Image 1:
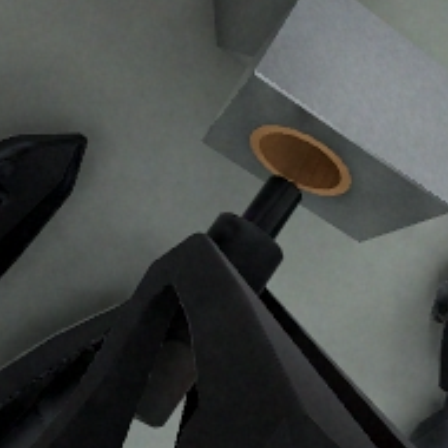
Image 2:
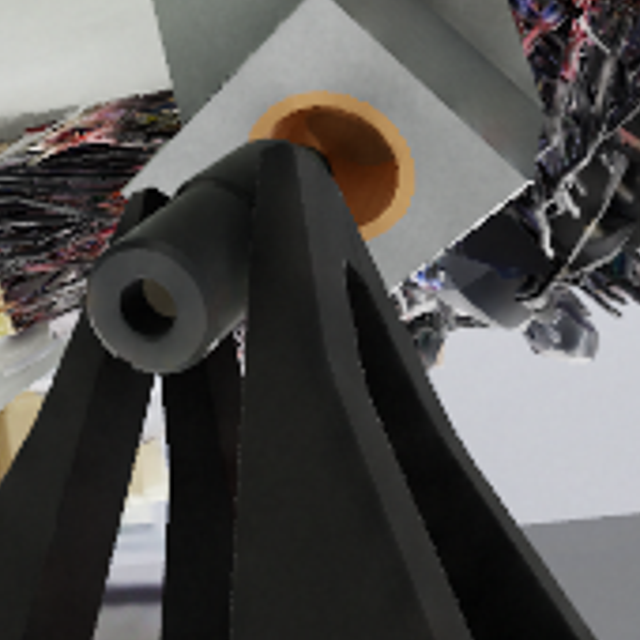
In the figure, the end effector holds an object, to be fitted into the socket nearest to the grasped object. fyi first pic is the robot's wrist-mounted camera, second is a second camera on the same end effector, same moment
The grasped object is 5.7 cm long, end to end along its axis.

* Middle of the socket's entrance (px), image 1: (299,162)
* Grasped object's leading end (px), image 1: (287,185)
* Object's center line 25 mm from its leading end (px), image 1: (224,275)
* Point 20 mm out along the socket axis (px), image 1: (262,235)
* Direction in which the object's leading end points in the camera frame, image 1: [0.53, -0.78, 0.35]
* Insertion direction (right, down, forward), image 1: [0.40, -0.81, 0.43]
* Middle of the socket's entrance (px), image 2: (327,169)
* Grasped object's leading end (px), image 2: (303,173)
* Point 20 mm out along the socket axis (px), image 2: (293,225)
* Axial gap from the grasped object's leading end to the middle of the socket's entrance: 6 mm
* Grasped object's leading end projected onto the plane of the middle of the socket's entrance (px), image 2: (313,159)
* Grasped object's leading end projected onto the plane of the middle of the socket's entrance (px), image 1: (297,166)

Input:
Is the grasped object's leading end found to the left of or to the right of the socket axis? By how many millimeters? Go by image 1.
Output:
0 mm

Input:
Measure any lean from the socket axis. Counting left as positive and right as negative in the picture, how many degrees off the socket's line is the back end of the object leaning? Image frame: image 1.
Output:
7°

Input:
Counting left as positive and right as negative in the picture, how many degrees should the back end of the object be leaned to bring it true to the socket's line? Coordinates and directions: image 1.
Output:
-7°

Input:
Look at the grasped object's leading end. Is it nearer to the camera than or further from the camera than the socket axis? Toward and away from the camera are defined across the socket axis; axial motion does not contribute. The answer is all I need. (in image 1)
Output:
Further

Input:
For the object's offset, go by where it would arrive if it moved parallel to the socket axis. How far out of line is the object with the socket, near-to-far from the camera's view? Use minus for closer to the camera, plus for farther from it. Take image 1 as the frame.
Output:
+3 mm

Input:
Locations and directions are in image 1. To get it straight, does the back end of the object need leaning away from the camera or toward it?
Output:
Toward the camera
